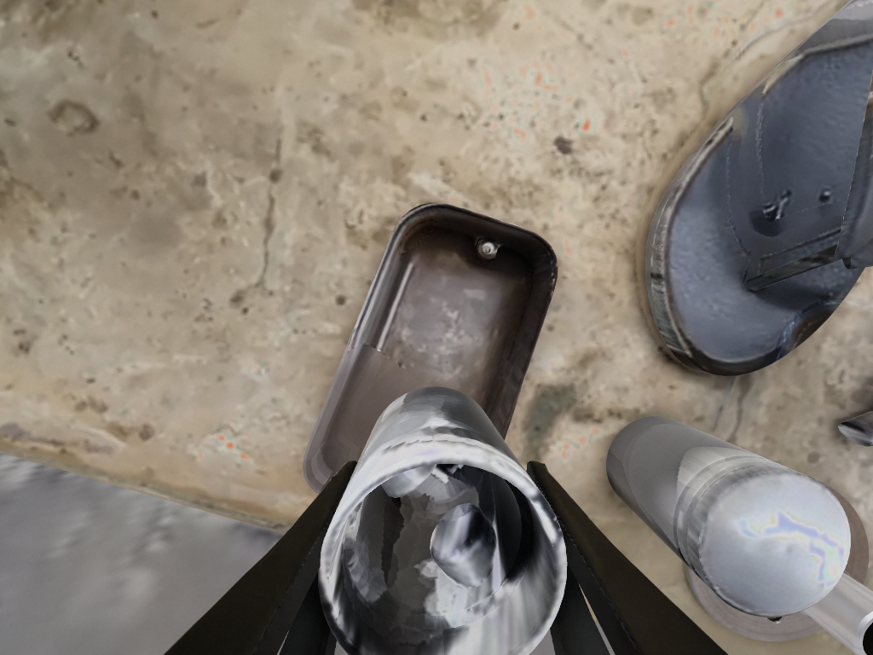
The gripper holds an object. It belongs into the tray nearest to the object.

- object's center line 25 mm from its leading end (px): [428, 483]
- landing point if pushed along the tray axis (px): [433, 427]
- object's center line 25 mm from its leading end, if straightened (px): [428, 482]
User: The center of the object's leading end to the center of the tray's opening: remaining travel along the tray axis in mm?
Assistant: Unclear when looking along the axis: roughly 20 to 36 mm. A side view would help.
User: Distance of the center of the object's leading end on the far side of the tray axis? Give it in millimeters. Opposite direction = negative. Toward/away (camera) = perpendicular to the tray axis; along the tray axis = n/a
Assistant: +30
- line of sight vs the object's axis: 27°
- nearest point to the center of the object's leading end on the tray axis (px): [426, 380]
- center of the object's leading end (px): [431, 448]
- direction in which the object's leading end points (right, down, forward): [0.02, -0.06, 1.00]
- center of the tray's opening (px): [429, 369]
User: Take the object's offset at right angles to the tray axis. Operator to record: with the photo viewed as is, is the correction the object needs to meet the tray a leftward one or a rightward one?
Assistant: Leftward
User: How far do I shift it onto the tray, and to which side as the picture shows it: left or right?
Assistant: 6 mm to the left
